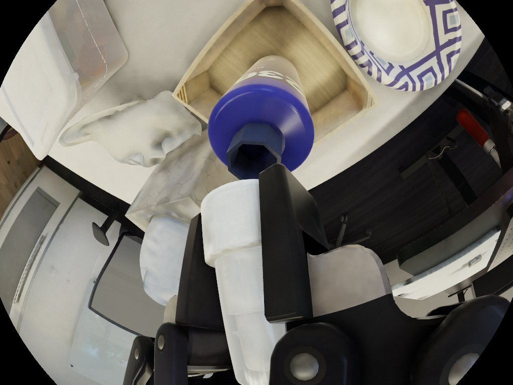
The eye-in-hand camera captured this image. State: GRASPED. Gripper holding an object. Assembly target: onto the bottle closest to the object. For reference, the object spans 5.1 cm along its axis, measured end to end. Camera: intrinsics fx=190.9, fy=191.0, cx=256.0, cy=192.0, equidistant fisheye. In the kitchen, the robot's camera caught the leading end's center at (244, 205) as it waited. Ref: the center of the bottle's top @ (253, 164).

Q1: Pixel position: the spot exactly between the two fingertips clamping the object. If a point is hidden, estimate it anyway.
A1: (251, 208)

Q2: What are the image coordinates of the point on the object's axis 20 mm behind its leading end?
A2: (255, 267)

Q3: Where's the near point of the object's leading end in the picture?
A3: (252, 178)

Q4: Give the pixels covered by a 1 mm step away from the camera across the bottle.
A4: 2.0

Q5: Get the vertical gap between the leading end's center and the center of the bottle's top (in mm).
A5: 19.1 mm

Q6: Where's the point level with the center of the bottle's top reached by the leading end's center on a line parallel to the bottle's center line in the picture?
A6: (252, 167)

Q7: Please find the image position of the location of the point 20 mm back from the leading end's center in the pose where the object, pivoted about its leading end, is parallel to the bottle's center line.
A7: (231, 264)

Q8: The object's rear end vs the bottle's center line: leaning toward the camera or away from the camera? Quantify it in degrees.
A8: away, 6.6 degrees

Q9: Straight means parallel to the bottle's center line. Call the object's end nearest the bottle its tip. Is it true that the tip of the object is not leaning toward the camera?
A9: No

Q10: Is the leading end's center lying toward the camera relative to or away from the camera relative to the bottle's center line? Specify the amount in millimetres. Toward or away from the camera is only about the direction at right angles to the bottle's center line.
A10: away, 1.7 mm

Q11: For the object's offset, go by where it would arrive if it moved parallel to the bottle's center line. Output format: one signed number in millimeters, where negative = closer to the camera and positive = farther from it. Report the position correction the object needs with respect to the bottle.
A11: -1.7

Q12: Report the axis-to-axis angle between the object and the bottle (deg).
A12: 20.4 degrees
